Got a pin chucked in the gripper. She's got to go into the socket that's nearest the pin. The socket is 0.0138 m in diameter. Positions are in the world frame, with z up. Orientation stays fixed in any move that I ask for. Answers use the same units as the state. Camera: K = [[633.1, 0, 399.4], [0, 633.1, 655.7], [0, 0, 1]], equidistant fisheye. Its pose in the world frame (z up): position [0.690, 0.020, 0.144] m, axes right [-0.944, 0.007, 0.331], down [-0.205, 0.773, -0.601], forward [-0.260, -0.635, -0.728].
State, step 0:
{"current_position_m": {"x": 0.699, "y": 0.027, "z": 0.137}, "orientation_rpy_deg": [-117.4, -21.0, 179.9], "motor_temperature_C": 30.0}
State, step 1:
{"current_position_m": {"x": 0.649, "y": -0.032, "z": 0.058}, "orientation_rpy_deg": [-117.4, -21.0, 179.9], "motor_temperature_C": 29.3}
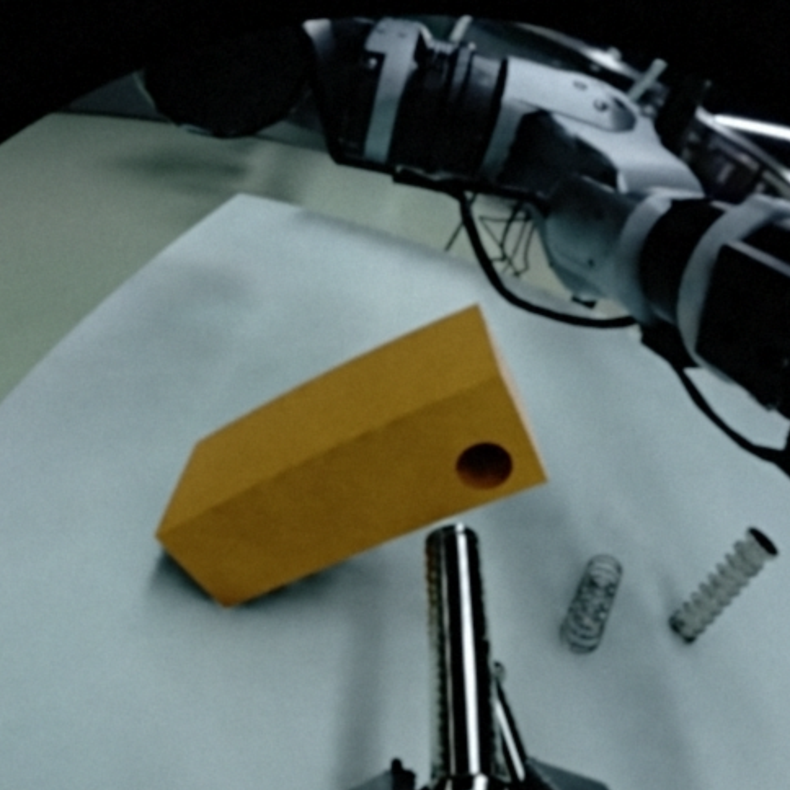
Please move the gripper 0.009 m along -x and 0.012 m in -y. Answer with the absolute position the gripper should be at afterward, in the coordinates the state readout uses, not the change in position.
{"x": 0.640, "y": -0.044, "z": 0.058}
